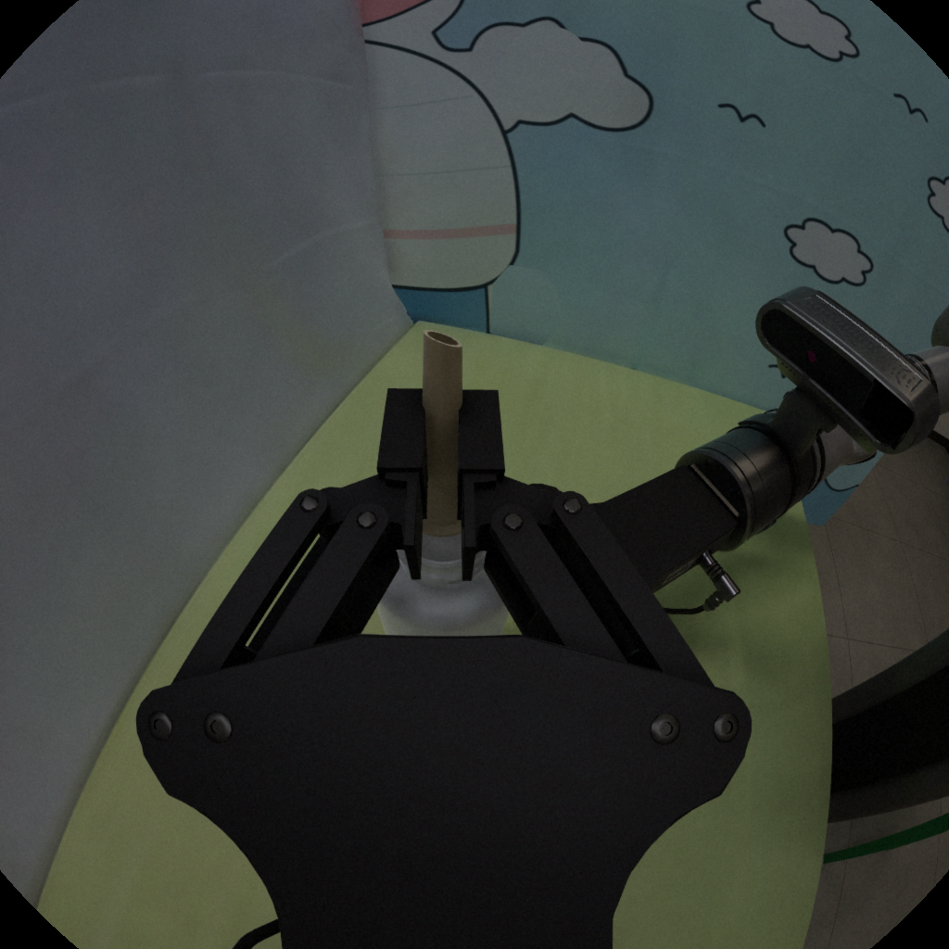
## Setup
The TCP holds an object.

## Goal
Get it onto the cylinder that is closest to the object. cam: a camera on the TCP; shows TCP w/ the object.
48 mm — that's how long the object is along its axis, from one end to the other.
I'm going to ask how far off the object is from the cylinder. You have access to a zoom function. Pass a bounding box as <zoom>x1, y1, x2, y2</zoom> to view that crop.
<zoom>290, 220, 690, 620</zoom>
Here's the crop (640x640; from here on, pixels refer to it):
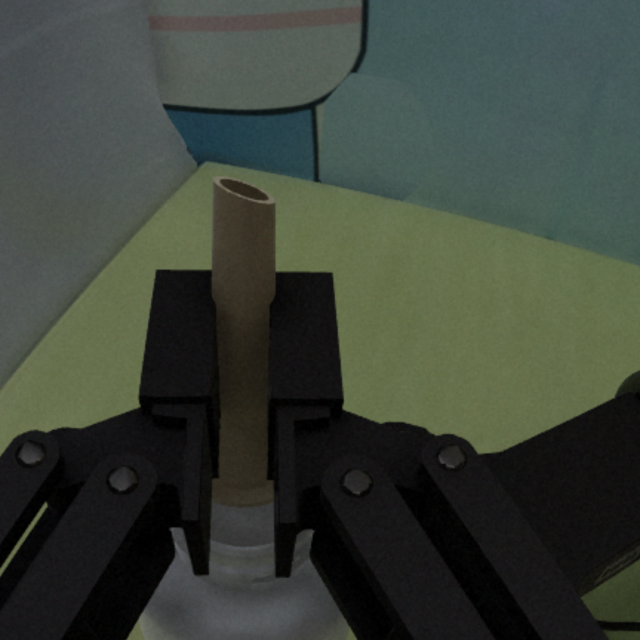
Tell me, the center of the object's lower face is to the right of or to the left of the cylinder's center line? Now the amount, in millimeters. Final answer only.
0 mm
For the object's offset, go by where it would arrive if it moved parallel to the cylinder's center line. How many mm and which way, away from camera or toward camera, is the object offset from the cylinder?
7 mm away from the camera.
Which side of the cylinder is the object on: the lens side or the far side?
the far side
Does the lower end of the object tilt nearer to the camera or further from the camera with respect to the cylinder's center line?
Further
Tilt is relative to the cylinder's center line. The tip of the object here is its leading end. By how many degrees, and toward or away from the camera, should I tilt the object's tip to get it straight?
4 degrees, toward the camera.
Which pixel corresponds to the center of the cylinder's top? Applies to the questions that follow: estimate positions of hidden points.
(245, 486)
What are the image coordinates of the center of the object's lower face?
(243, 447)
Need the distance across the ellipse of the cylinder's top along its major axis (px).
156
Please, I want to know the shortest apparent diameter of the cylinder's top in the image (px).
127
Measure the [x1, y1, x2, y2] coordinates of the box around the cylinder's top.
[166, 426, 323, 553]
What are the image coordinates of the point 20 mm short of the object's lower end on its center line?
(243, 359)
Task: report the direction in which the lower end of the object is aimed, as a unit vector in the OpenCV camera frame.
[-0.06, 0.63, 0.78]
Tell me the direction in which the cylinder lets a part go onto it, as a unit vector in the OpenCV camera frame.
[-0.06, 0.68, 0.73]
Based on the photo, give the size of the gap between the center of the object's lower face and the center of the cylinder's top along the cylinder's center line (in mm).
1
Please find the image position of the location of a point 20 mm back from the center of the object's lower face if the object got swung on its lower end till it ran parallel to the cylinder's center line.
(243, 352)
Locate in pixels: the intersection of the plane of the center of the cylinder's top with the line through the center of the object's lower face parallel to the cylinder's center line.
(243, 452)
